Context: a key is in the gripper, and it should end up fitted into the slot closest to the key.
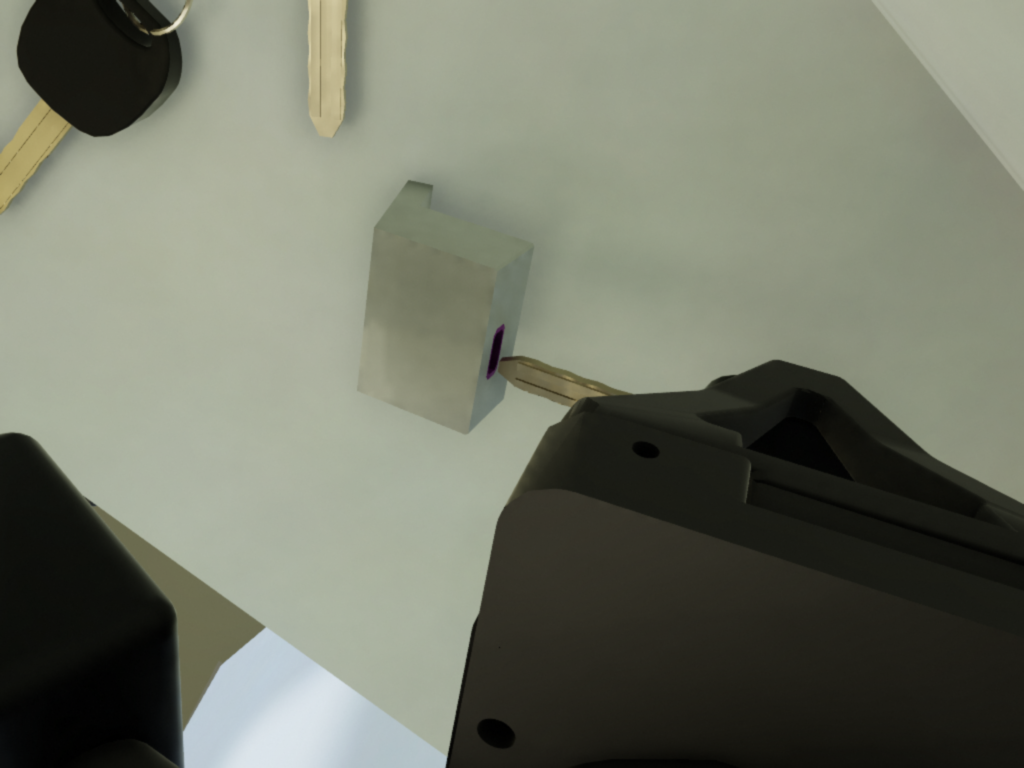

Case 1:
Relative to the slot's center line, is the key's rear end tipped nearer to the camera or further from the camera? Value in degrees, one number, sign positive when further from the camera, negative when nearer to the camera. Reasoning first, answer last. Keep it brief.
If it were straight, the key would be seen about 73° from end-on
It's seen about 77° from end-on
Its rear end leans 77 - 73 = 4° further from the camera, so its leading end points nearer to the camera
Final answer: 4

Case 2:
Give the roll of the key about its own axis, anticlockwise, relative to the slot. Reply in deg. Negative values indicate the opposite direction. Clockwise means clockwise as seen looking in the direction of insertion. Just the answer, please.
12

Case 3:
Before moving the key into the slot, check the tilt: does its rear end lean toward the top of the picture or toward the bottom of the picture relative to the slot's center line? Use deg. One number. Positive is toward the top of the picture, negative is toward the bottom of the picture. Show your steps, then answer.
Leading end at x=499, y=364
10 mm back along its center line: x=544, y=380
If it were straight, that would be at x=543, y=381
The difference has a component of 0.5 px toward the top of the picture
At about 4.87 px/mm, that's 0.5 / 4.87 = 0.1 mm
Its rear end leans asin(0.1 / 10) = 1° that way, so its leading end points toward the bottom of the picture
Final answer: 1

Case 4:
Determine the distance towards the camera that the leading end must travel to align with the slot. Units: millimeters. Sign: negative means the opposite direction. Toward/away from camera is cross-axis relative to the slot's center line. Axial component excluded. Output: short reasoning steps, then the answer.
Leading end at x=499, y=364, slot at x=495, y=352
Gap along the axis ≈ 1.2 mm
Pushed straight in, it lands at x=494, y=362
Its miss has a component of 2.8 px further from the camera
Scale that way ≈ 1.47 px/mm
Offset = 2.8 / 1.47 = 1.9 mm
Final answer: 1.9
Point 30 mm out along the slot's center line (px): x=631, y=402
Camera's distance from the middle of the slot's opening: 18.5 cm
